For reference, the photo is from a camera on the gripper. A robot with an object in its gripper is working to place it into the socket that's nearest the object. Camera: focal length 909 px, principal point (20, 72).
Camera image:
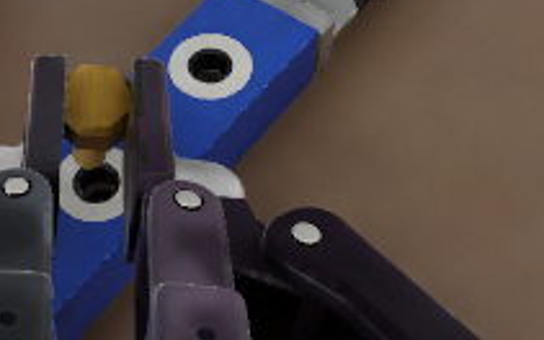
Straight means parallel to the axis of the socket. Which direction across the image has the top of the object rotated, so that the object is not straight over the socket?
Right
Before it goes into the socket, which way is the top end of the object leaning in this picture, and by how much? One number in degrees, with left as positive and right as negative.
-7.8°
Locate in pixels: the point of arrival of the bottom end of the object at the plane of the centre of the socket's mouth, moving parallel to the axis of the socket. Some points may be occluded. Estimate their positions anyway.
(94, 182)
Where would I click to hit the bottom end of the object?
(88, 156)
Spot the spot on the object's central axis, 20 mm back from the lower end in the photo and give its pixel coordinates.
(93, 119)
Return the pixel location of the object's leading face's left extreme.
(72, 158)
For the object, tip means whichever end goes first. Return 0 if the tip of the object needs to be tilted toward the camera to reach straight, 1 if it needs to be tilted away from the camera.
0
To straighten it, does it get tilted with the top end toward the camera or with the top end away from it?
Top away
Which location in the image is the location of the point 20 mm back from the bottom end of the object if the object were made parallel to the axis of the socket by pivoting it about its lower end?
(77, 107)
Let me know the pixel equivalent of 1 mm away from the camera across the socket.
3.6
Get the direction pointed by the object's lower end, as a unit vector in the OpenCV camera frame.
[0.02, 0.47, 0.88]
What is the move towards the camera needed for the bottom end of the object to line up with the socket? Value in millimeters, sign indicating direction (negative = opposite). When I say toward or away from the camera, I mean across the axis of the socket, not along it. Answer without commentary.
-0.1
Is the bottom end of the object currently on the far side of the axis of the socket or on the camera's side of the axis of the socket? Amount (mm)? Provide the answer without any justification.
0.1 mm to the camera's side
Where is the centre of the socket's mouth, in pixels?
(96, 182)
